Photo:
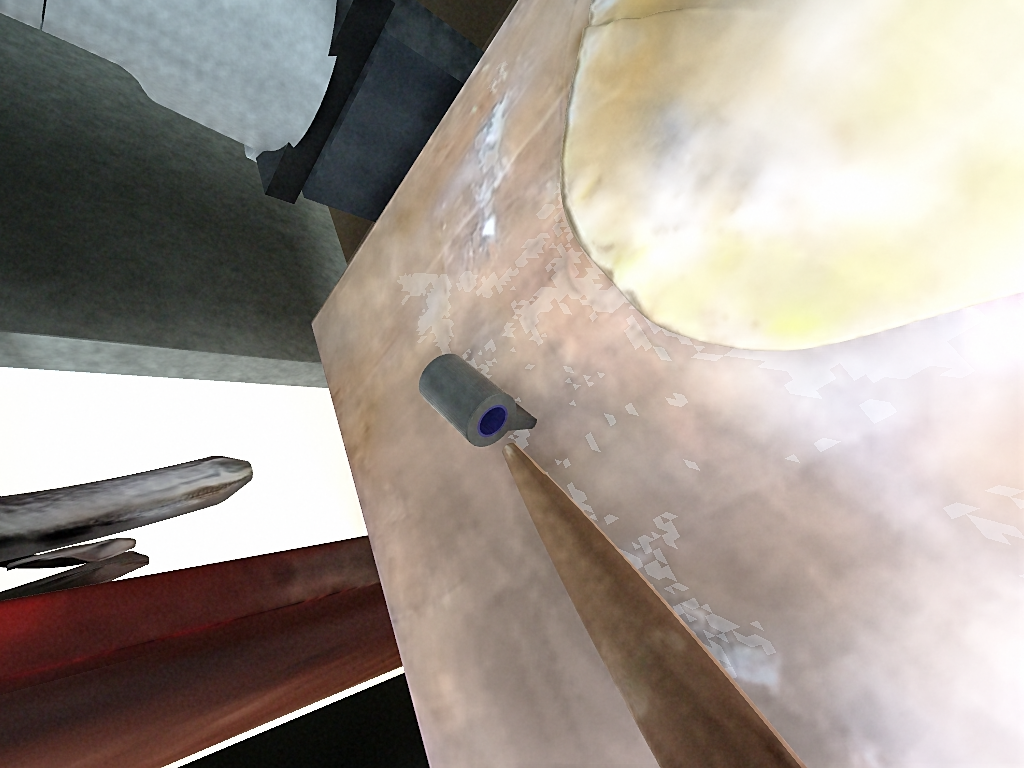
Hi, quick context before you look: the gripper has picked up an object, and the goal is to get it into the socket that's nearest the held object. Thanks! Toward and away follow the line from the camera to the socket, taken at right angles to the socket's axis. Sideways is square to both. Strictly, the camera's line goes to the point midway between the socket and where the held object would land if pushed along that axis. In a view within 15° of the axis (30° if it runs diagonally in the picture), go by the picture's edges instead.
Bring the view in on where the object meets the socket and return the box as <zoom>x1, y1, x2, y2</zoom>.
<zoom>410, 360, 570, 520</zoom>
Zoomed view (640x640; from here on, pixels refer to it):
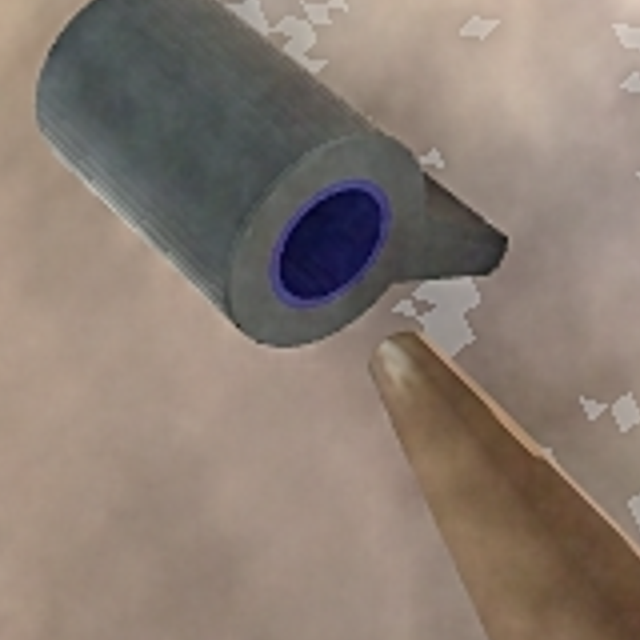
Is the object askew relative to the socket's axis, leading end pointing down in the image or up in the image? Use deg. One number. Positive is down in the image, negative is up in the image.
-11
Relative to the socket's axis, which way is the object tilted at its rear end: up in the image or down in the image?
Down
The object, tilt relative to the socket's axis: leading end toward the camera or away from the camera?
Away
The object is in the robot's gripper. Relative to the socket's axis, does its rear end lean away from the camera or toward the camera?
Toward
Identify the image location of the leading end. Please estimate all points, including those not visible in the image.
(394, 348)
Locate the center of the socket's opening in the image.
(331, 244)
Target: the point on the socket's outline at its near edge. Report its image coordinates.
(300, 217)
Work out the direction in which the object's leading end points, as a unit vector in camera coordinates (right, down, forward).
[-0.45, -0.55, 0.70]
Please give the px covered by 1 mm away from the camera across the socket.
6.4
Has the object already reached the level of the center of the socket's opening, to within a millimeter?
No
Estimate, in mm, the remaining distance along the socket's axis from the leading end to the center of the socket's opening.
12.1 mm
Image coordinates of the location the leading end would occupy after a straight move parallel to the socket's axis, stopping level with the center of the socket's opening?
(318, 281)
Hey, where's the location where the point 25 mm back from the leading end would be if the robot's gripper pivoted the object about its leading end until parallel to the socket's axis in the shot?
(573, 507)
